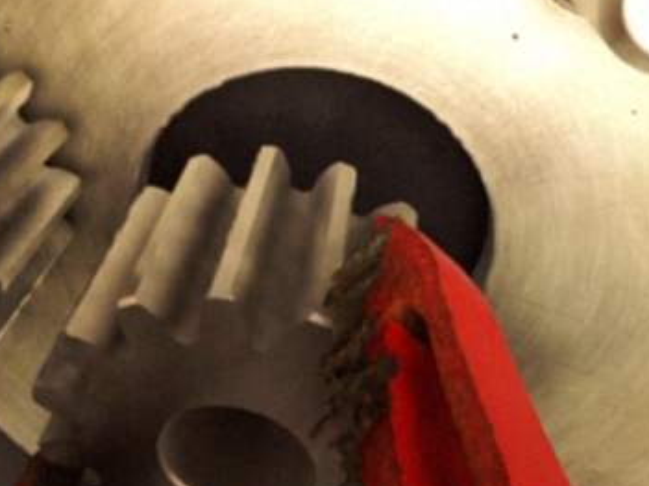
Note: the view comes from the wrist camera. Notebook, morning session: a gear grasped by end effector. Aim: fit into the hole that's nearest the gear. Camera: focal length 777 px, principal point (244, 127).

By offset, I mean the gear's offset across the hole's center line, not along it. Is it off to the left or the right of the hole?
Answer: left
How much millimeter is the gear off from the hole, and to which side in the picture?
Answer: 2.2 mm to the left
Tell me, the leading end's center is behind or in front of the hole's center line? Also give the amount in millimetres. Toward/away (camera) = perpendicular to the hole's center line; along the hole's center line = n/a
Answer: 0.0 mm
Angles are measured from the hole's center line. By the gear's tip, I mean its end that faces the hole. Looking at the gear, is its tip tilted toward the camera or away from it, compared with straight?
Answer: toward
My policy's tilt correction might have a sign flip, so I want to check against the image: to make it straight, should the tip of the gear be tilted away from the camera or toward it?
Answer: The tip should be tilted away from the camera.
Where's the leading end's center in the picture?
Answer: (277, 292)
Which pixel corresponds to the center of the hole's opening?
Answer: (306, 240)
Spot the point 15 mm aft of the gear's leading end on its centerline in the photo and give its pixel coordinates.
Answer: (254, 383)
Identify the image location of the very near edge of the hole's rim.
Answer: (343, 72)
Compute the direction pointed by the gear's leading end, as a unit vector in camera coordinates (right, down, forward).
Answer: [0.20, -0.48, 0.86]
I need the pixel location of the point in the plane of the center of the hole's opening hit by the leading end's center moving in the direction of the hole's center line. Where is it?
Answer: (290, 236)
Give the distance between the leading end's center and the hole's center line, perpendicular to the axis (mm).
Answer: 2.2 mm
